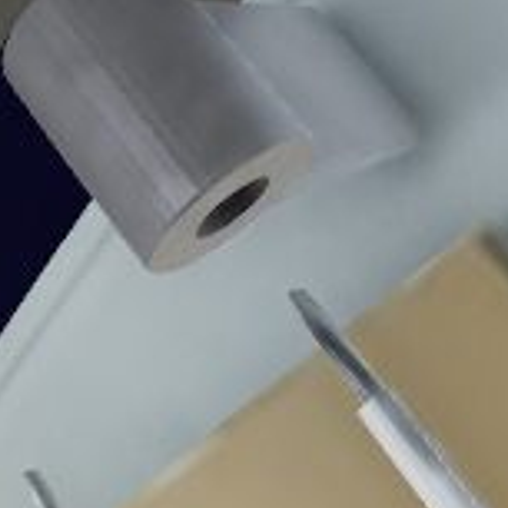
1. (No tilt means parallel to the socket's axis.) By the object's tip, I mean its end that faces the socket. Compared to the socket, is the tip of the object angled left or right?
Right.

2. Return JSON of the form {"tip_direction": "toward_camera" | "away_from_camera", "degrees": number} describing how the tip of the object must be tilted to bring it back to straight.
{"tip_direction": "toward_camera", "degrees": 6.9}

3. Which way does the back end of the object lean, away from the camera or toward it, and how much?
Toward the camera, 6.9 degrees.
